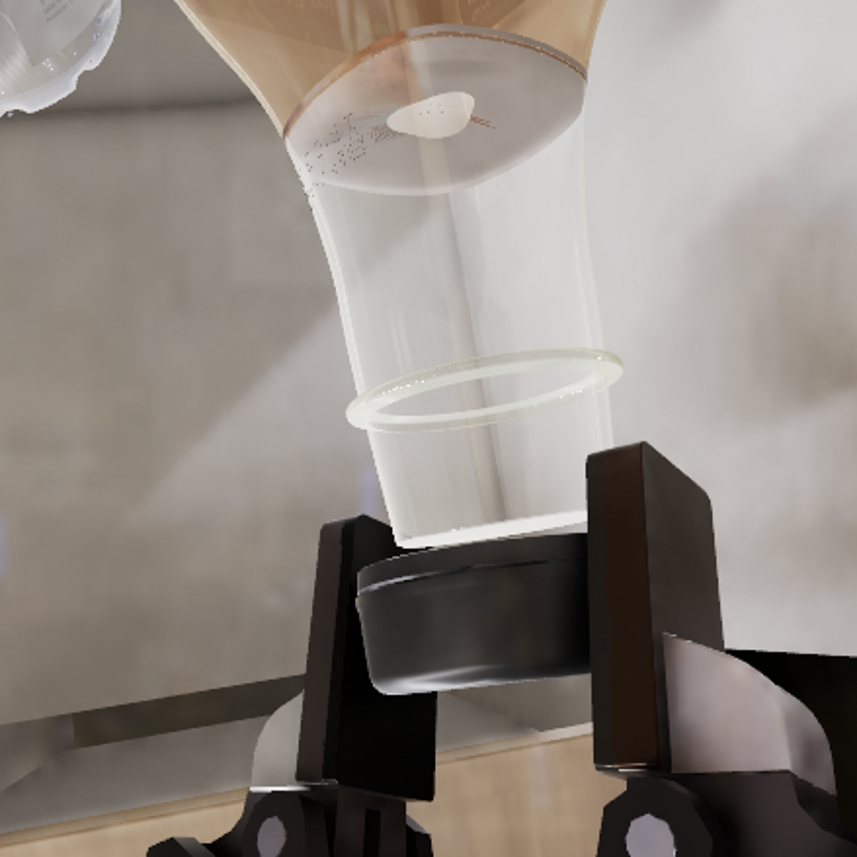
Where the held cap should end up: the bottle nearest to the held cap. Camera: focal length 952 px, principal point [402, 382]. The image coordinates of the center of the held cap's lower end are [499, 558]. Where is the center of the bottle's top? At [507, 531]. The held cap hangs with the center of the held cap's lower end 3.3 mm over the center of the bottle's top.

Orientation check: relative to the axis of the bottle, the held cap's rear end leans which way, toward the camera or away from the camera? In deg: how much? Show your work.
If it were straight, the held cap would be seen about 88° from end-on
It's seen about 83° from end-on
Its rear end leans 88 - 83 = 5° toward the camera, so its leading end points away from the camera
So: 5° toward

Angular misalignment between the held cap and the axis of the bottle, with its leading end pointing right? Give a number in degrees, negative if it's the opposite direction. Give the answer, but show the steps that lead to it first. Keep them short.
Leading end at [499, 558]
10 mm back along its center line: [509, 632]
If it were straight, that would be at [512, 632]
The difference has a component of 2.7 px left
At about 7.41 px/mm, that's 2.7 / 7.41 = 0.4 mm
Its rear end leans asin(0.4 / 10) = 2° that way, so its leading end points right
So: 2
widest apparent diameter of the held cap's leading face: 291 px
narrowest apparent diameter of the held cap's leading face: 34 px
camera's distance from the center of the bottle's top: 13.3 cm
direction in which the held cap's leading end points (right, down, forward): [-0.10, -0.95, 0.30]
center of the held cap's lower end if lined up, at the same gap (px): [512, 555]
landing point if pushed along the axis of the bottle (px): [495, 534]
